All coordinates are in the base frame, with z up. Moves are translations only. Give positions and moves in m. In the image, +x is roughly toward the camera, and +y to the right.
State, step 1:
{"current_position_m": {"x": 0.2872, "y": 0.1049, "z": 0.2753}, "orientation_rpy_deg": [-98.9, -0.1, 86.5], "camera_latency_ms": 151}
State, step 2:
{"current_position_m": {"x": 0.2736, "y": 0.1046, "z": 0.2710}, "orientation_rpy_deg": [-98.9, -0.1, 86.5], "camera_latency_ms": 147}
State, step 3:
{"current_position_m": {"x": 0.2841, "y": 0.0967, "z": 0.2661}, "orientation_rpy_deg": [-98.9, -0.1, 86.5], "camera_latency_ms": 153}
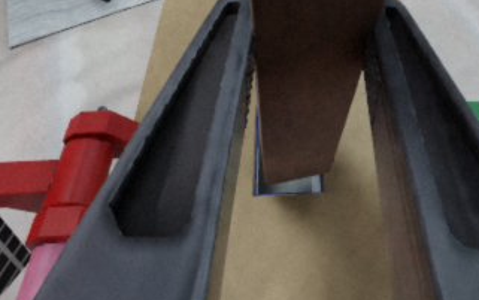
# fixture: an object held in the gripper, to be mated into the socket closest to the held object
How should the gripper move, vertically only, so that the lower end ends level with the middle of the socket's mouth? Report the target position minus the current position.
{"x": 0.0000, "y": 0.0000, "z": -0.0084}
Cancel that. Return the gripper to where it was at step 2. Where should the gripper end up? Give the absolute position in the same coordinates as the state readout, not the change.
{"x": 0.2736, "y": 0.1046, "z": 0.2710}
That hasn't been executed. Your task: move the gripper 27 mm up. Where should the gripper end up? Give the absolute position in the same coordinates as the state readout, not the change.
{"x": 0.2841, "y": 0.0967, "z": 0.2931}
